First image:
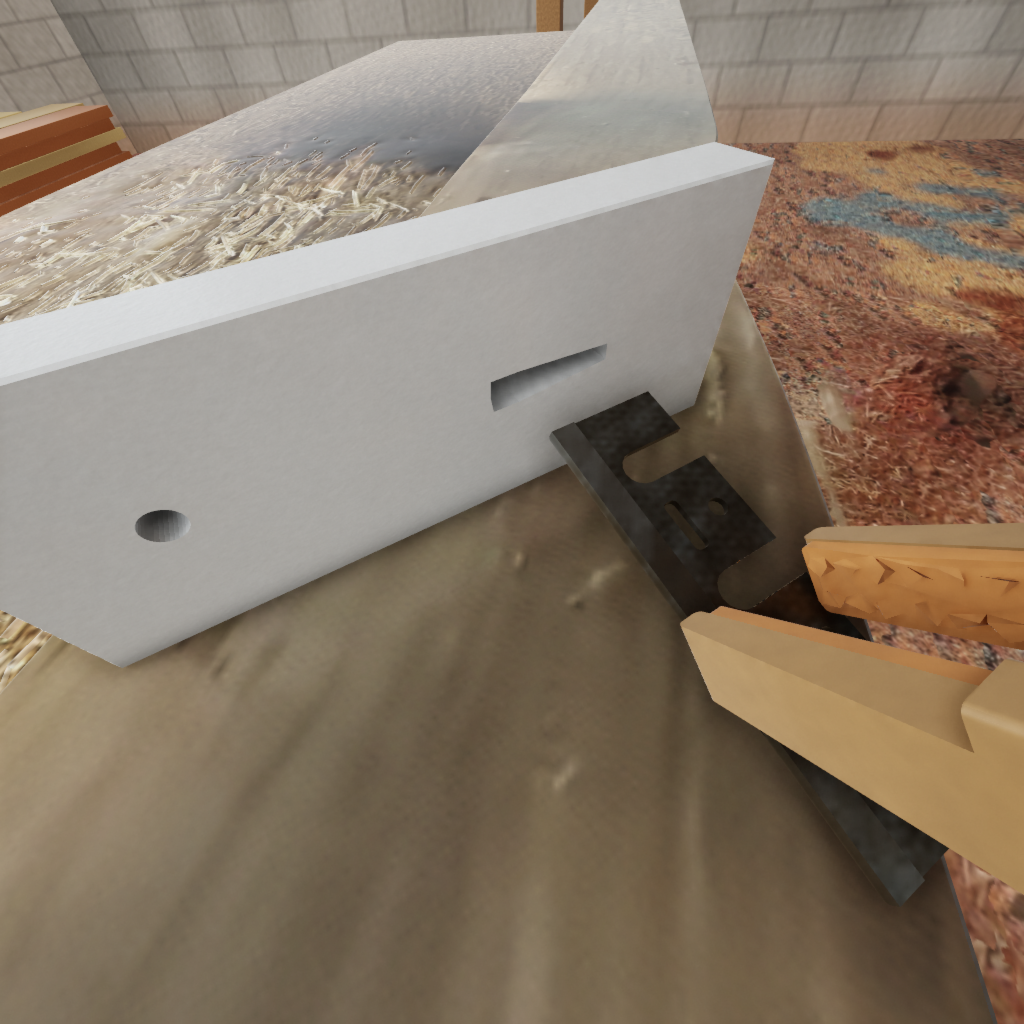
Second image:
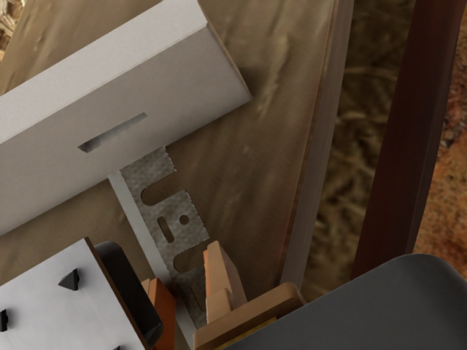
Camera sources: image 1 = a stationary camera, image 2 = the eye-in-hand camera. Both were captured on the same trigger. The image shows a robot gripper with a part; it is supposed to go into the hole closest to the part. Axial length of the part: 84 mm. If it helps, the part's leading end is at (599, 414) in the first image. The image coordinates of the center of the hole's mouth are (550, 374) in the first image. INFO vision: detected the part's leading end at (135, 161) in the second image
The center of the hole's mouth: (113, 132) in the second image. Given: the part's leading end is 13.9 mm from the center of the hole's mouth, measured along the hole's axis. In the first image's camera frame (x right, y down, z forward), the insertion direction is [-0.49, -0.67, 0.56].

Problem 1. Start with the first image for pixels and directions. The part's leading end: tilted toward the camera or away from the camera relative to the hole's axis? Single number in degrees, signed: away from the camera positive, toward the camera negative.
-11
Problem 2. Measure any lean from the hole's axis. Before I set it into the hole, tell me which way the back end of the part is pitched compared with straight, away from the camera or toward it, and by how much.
Away from the camera by 11°
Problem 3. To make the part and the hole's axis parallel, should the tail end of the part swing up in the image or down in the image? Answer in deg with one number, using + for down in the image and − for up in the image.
-8
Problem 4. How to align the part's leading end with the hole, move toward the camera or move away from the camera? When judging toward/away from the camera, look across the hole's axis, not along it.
toward
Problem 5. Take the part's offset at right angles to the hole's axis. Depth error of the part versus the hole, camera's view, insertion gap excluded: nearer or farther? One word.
farther
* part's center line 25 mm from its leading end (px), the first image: (676, 509)
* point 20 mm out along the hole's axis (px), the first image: (607, 426)
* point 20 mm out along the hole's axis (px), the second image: (130, 176)
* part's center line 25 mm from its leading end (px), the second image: (164, 220)
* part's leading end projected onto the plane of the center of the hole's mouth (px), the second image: (123, 131)
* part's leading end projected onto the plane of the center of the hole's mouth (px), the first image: (562, 380)
